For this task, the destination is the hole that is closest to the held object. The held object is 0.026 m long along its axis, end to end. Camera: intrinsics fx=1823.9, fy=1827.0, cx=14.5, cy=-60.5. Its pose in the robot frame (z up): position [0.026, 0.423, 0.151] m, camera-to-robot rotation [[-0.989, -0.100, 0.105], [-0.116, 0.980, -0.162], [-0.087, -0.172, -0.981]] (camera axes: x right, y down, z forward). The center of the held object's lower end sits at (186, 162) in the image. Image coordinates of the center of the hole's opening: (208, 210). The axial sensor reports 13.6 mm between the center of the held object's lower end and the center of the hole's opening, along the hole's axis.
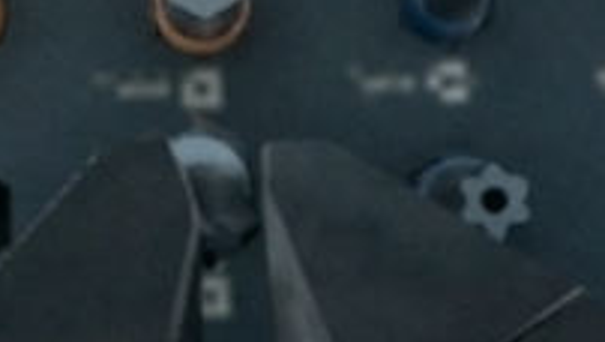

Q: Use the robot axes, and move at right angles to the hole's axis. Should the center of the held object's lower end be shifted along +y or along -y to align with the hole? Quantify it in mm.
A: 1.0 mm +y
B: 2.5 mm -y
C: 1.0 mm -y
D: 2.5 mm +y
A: D
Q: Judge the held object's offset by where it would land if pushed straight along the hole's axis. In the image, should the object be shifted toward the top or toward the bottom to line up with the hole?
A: Toward the bottom
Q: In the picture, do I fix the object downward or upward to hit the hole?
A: Fix it downward in the picture.
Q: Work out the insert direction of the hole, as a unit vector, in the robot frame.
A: [0.00, 0.00, -1.00]
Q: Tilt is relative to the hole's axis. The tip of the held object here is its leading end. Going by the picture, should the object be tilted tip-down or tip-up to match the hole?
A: tip-down
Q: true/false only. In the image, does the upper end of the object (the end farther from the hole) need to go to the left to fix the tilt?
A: true
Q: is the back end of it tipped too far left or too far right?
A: right
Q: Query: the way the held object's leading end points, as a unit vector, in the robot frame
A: [0.08, -0.20, -0.98]
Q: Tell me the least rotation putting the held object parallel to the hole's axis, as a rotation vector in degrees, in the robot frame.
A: [11, 5, 0]
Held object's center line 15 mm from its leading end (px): (205, 203)
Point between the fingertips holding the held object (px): (207, 248)
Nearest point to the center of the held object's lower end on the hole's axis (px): (212, 204)
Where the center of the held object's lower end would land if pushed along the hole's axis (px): (185, 172)
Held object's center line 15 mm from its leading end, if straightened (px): (188, 148)
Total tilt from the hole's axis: 12°
